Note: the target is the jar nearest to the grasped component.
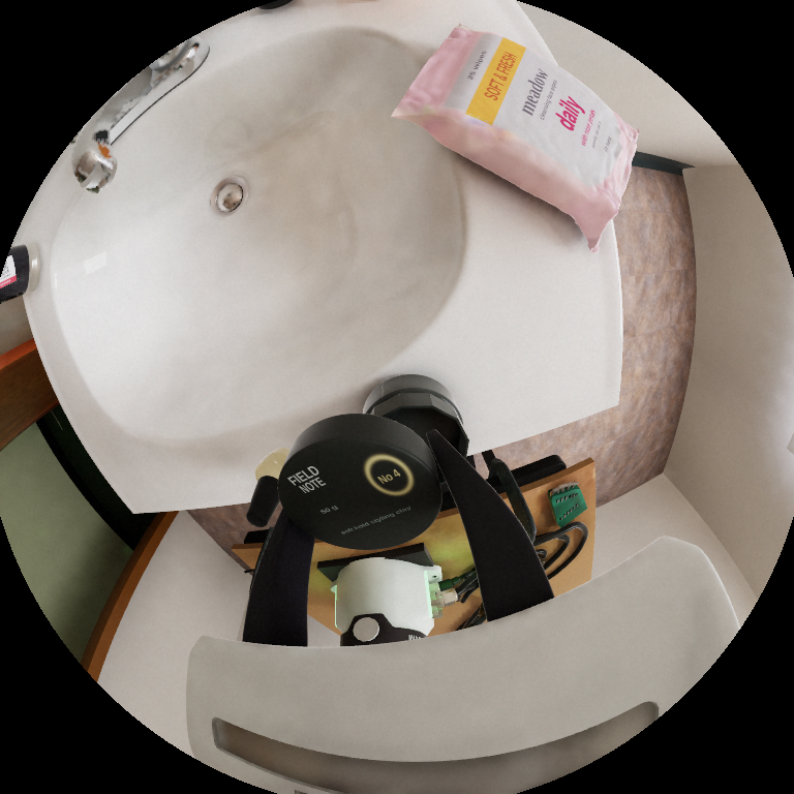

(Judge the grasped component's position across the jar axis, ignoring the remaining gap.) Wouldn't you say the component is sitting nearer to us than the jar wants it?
Yes
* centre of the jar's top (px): (414, 454)
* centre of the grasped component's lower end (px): (361, 476)
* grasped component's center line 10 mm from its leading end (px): (359, 491)
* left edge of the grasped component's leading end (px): (290, 475)
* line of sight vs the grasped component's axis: 43 degrees
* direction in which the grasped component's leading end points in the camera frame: [-0.03, -0.45, 0.89]
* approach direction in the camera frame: [-0.03, -0.45, 0.89]
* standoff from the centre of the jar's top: 29.9 mm
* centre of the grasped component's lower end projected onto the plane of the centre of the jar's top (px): (365, 441)
